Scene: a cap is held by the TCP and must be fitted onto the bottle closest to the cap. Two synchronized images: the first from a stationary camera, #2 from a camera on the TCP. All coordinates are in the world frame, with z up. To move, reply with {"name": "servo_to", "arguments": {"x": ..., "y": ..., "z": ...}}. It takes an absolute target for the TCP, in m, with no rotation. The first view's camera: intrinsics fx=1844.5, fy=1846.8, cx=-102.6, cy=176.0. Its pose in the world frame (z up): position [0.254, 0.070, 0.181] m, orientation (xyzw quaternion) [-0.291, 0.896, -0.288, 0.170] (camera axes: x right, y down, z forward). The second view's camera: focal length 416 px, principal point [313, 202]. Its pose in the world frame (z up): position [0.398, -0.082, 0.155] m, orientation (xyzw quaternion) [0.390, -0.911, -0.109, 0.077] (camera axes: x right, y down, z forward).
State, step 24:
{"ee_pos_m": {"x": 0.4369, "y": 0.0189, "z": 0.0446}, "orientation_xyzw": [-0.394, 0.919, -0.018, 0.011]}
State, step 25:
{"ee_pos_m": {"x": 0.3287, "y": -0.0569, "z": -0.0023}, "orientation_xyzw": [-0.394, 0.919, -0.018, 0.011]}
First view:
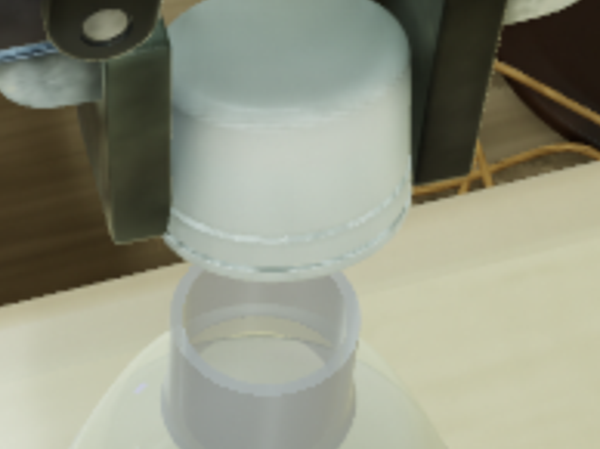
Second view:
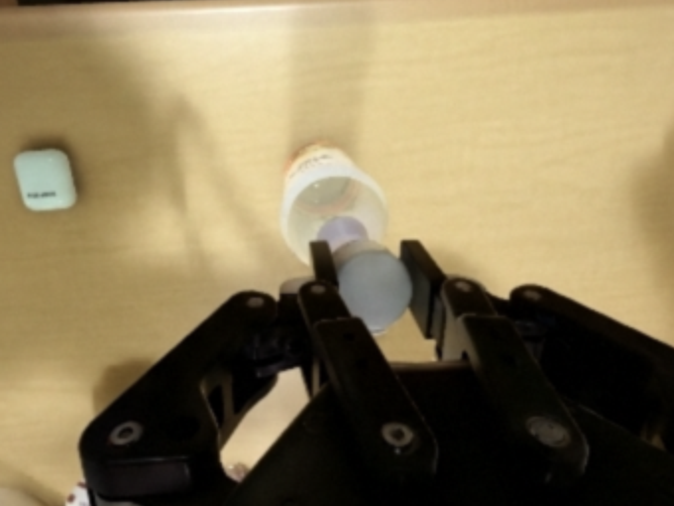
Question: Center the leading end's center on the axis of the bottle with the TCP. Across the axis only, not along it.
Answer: {"name": "servo_to", "arguments": {"x": 0.3289, "y": -0.0547, "z": -0.0023}}
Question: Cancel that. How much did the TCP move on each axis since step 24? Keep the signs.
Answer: {"x": -0.1082, "y": -0.0758, "z": -0.0469}
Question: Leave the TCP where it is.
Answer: {"name": "servo_to", "arguments": {"x": 0.3287, "y": -0.0569, "z": -0.0023}}
